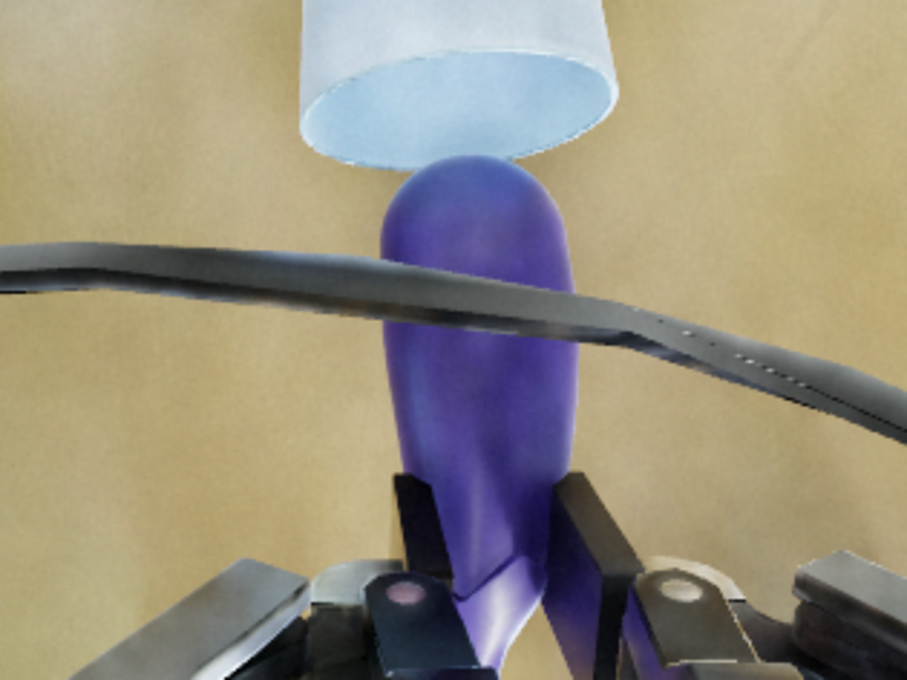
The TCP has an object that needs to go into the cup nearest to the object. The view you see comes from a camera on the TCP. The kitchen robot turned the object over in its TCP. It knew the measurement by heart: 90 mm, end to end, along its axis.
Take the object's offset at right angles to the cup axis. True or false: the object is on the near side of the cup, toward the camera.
False
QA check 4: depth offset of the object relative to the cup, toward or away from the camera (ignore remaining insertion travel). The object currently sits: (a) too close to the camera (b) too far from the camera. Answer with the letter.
b
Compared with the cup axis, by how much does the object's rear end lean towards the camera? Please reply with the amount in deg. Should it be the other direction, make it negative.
-3
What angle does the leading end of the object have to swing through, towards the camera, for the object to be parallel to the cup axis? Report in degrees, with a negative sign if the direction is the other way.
-3
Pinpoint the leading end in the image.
[463, 156]
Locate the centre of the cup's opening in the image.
[456, 118]
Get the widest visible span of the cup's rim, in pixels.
305
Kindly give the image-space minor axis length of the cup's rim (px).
111
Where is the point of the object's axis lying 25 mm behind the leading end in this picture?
[474, 308]
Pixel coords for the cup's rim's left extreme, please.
[307, 136]
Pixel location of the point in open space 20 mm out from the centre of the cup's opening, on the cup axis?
[466, 245]
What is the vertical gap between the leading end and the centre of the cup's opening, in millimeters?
2.6
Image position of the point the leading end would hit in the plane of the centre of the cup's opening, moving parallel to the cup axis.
[462, 140]
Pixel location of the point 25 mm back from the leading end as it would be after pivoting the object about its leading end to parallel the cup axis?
[475, 306]
